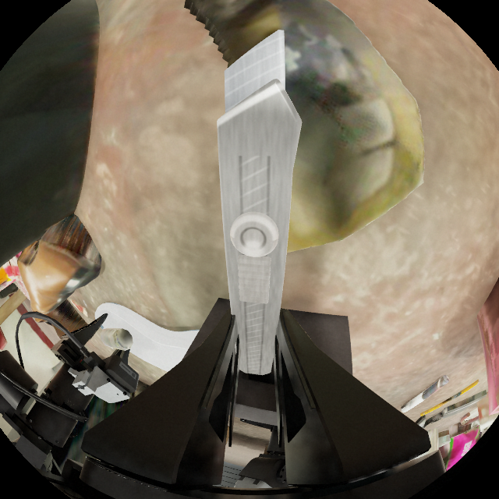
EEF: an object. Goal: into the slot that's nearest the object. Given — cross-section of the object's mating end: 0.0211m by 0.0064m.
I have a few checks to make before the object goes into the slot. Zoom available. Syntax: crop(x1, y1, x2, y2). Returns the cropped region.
crop(190, 290, 320, 420)
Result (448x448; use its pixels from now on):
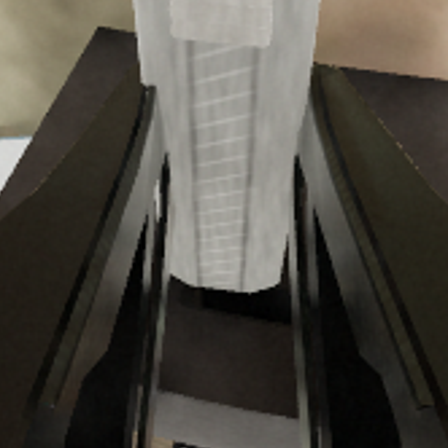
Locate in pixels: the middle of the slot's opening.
(252, 300)
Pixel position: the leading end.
(222, 277)
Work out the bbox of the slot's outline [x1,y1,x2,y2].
[190, 273, 314, 327]
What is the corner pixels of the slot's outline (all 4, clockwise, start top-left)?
(201, 273), (314, 295), (307, 327), (190, 304)
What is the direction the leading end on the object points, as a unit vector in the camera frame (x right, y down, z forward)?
[0.01, 0.85, 0.53]
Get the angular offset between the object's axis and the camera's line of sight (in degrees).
25°
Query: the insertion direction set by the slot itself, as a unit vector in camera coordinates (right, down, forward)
[0.01, 0.88, 0.47]
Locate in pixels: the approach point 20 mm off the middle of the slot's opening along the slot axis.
(256, 248)
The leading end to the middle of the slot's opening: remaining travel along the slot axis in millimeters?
2.5 mm
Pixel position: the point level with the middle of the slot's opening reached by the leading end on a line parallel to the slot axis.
(222, 283)
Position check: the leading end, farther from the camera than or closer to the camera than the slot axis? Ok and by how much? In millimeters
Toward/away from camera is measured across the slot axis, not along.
Farther, 3.8 mm
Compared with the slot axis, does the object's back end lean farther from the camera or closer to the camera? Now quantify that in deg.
Closer, 4°
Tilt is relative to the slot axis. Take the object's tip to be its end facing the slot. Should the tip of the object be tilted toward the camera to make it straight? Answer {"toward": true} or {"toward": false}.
{"toward": true}
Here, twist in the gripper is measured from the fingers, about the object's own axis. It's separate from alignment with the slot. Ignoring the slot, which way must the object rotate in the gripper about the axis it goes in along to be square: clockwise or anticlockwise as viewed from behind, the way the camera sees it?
anticlockwise
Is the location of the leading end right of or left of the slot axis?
Left
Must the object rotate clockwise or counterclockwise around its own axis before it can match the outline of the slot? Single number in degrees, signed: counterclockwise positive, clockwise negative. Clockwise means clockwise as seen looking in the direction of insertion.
-6
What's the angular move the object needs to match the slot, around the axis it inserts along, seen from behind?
6 degrees clockwise
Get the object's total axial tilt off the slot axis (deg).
4°
